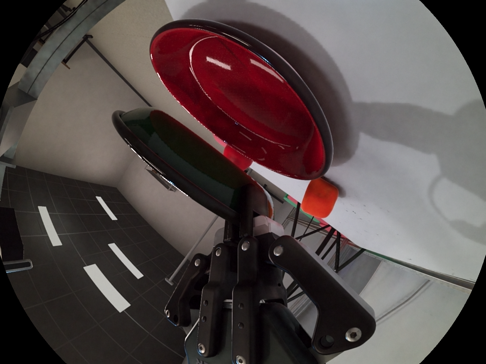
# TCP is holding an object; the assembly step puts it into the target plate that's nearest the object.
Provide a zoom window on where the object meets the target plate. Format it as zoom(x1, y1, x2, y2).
zoom(120, 0, 410, 290)
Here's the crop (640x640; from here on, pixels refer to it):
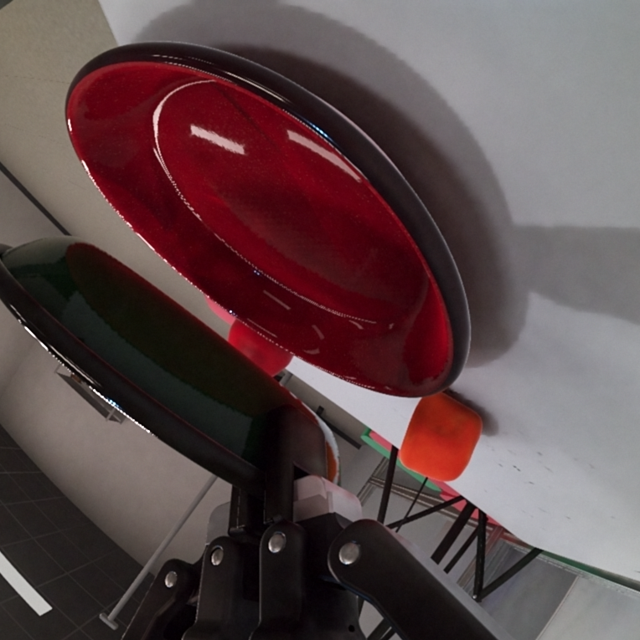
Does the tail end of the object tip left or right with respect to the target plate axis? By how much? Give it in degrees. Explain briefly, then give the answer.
Leading end at (205,332)
30 mm back along its center line: (170,378)
If it were straight, that would be at (170,378)
The difference has a component of 0.0 px right
At about 1.9 px/mm, that's 0.0 / 1.9 = 0.0 mm
Its tail end leans asin(0.0 / 30) = 0° that way
Final answer: 0°
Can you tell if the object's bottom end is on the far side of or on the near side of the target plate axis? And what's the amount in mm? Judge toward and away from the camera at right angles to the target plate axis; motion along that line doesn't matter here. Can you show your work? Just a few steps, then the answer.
Leading end at (205,332), target plate at (237,259)
Gap along the axis ≈ 40.4 mm
Pushed straight in, it lands at (251,274)
Its miss has a component of 3.1 px to the far side
Scale that way ≈ 0.57 px/mm
Offset = 3.1 / 0.57 = 5.4 mm
Final answer: 5.4 mm to the far side
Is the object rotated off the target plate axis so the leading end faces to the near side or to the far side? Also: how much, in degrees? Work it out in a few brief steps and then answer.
If it were straight, the object would be seen about 83° from end-on
It's seen about 88° from end-on
Its tail end leans 88 - 83 = 5° to the far side, so its leading end points to the near side
Final answer: 5° to the near side
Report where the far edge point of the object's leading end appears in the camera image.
(200,333)
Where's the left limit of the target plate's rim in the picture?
(76,142)
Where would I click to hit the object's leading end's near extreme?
(216,330)
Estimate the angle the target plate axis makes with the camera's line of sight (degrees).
72
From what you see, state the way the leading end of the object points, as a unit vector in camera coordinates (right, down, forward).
[0.61, -0.79, -0.01]
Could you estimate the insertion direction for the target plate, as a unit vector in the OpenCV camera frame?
[0.59, -0.80, 0.08]
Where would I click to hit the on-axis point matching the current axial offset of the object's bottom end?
(188,318)
